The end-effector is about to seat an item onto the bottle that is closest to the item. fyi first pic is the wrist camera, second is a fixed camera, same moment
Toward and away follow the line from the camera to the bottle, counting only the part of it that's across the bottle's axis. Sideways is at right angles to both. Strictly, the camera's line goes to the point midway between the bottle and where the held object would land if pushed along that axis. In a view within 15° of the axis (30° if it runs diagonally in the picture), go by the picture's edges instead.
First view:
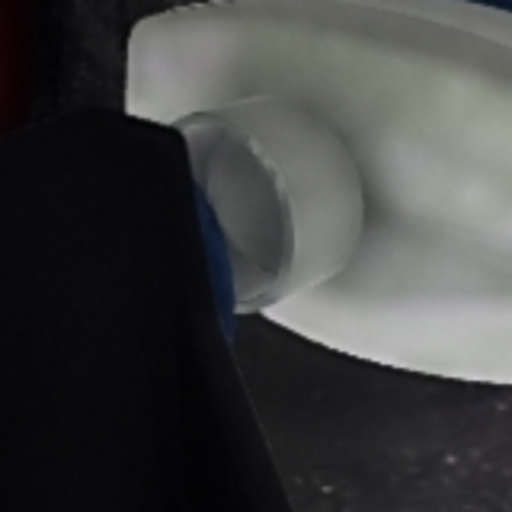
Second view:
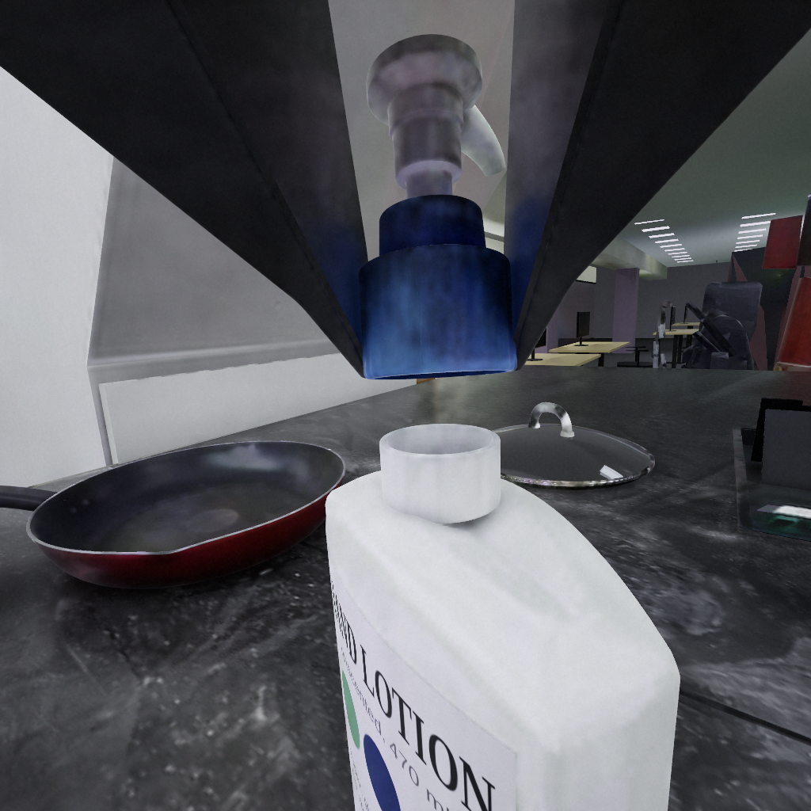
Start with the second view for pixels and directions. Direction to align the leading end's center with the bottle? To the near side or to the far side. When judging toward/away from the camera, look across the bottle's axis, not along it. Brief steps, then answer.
The second view: leading end at (439, 375), bottle at (439, 437)
The first view: leading end at (157, 274), bottle at (213, 213)
Let g be the gap along the axis, d the offset away from the second view's camera, and s the offset to the right in the second view
s ≈ 0.6 mm
In the second view it looks 12.5 mm out along the axis: 0.96 g + 0.27 d = 12.5
In the first view it looks 4.4 mm across the axis (down is positive): -0.89 d - 0.46 s = 4.4
Solving: g = 14.5 mm, d = -5.3 mm
=> far side
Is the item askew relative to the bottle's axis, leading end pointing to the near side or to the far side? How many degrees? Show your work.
If it were straight, the item would be seen about 82° from end-on
It's seen about 92° from end-on
Its tail end leans 92 - 82 = 10° to the far side, so its leading end points to the near side
=> near side, 10 degrees
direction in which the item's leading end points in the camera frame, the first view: [0.85, -0.04, 0.53]
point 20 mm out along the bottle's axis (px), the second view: (436, 346)
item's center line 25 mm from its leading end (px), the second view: (433, 250)
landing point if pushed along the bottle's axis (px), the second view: (442, 444)
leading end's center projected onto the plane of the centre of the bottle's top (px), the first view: (241, 241)
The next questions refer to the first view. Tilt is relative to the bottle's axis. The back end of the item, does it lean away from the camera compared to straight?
Yes
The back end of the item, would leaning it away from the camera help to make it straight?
No
